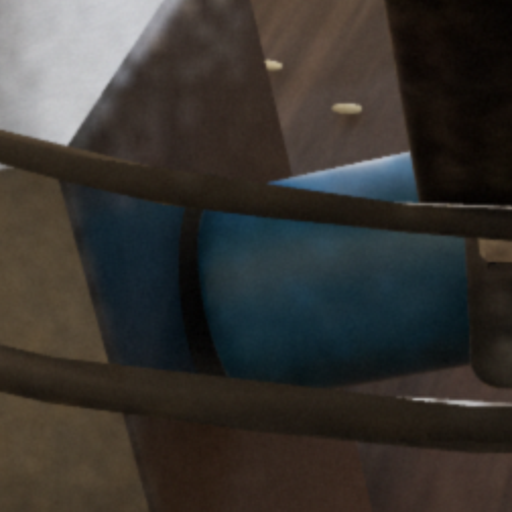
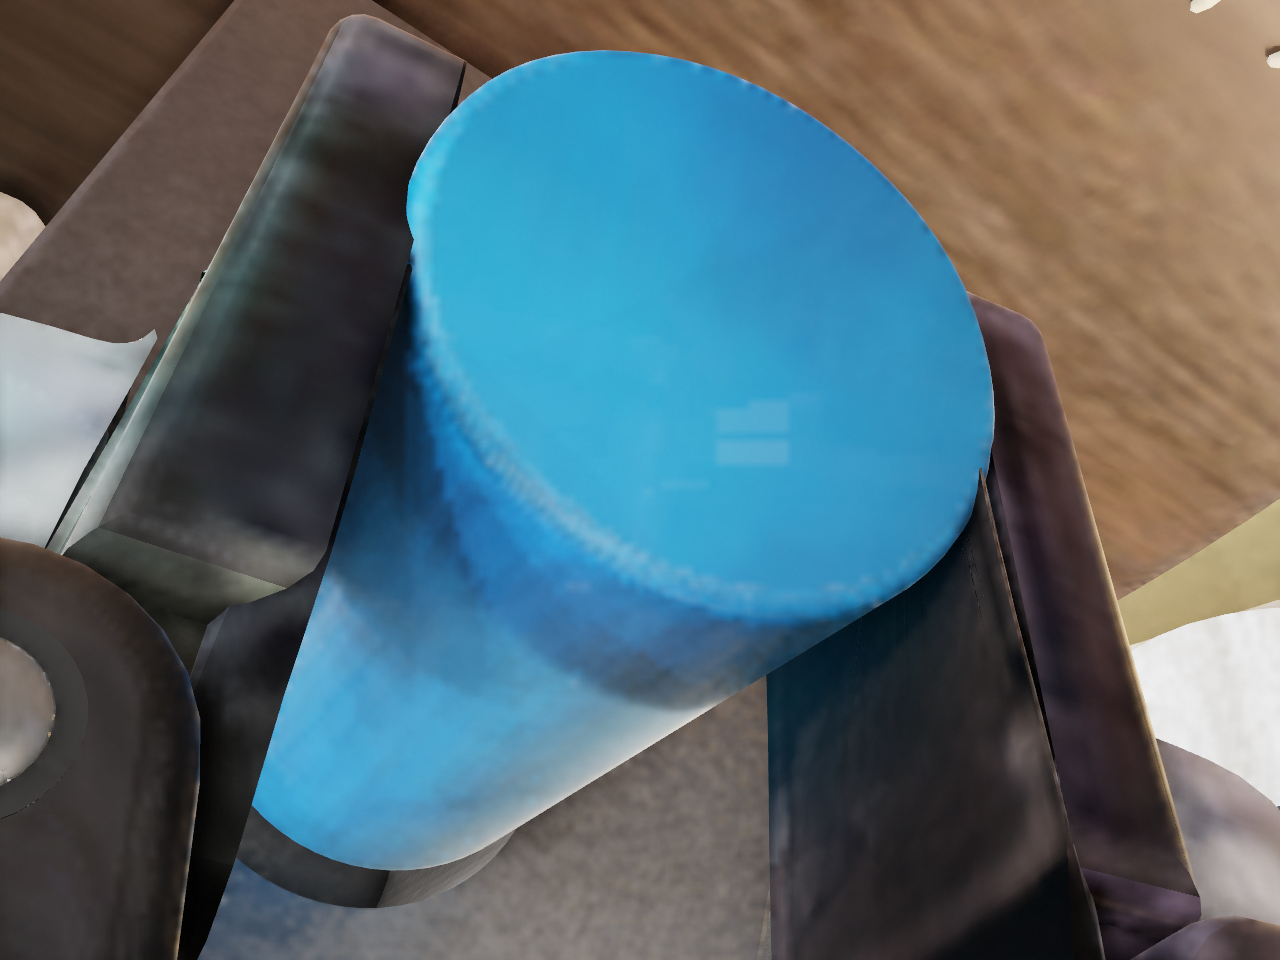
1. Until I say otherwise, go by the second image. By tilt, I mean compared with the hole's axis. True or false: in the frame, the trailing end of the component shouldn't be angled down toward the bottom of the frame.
True
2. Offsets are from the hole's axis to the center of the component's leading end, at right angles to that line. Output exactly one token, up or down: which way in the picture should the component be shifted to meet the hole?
down
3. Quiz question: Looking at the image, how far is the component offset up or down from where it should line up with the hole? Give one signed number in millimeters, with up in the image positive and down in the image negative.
+1.7 mm
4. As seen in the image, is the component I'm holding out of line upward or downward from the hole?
upward
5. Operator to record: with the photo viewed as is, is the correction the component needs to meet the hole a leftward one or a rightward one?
Leftward
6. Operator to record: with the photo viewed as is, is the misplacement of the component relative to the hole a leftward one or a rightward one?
Rightward
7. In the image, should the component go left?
Yes
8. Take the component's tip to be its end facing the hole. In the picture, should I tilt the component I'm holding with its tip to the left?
Yes
